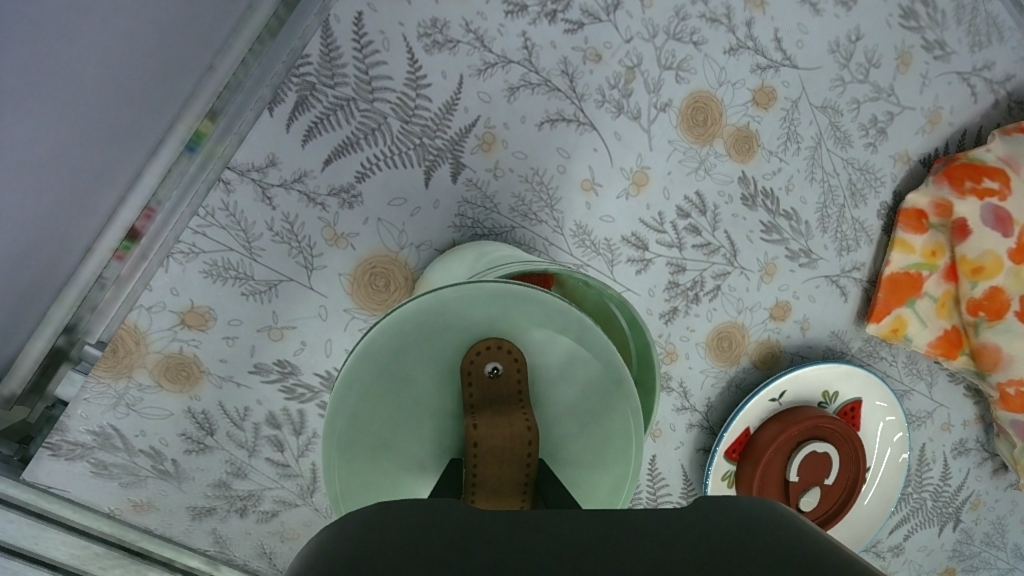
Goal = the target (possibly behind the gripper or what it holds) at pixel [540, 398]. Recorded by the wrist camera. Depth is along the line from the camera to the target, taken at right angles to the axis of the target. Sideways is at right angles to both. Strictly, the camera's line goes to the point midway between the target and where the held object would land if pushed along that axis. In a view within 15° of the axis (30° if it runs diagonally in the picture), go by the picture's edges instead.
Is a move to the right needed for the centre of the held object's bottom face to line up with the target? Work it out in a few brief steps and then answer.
Leading end at (486, 428), target at (540, 398)
Gap along the axis ≈ 8.3 mm
Pushed straight on, it lands at (482, 418)
Its miss has a component of 60.9 px to the left
Scale that way ≈ 2.57 px/mm
Offset = 60.9 / 2.57 = 23.7 mm
Final answer: Yes
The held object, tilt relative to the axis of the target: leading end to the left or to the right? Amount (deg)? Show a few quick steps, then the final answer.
Leading end at (486, 428)
30 mm back along its center line: (492, 474)
If it were straight, that would be at (500, 472)
The difference has a component of 7.6 px to the left
At about 3.34 px/mm, that's 7.6 / 3.34 = 2.3 mm
Its back end leans asin(2.3 / 30) = 4° that way, so its leading end points to the right
Final answer: Right, 4 degrees
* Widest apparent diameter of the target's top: 266 px
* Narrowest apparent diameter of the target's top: 240 px
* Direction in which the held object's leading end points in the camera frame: [-0.12, -0.17, 0.98]
